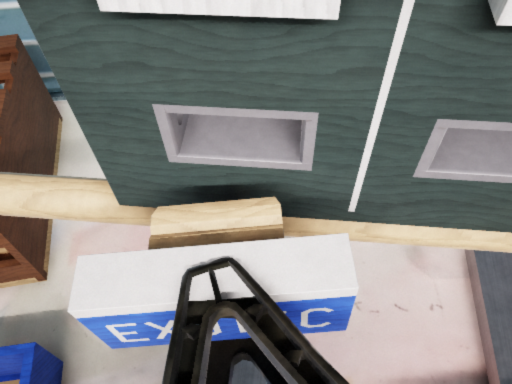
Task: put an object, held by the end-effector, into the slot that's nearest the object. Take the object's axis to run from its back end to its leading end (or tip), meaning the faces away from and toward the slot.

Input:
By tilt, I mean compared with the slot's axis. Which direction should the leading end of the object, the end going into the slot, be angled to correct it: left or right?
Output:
right
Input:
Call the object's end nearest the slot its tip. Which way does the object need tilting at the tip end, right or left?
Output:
Right
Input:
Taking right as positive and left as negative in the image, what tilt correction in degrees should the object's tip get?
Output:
8.9°
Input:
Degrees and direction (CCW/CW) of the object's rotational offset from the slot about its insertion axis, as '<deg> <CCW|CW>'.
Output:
2.5 CCW
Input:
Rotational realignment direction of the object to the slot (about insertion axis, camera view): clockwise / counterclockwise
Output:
clockwise
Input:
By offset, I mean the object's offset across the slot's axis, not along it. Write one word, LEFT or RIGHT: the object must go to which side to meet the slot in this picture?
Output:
RIGHT
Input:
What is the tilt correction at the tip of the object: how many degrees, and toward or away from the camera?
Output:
1.6° toward the camera
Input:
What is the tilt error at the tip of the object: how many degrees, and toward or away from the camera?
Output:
1.6° away from the camera
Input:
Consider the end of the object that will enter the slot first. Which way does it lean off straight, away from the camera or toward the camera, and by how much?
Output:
Away from the camera, 1.6°
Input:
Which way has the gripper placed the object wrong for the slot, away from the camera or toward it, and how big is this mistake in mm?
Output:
Away from the camera, 16 mm.
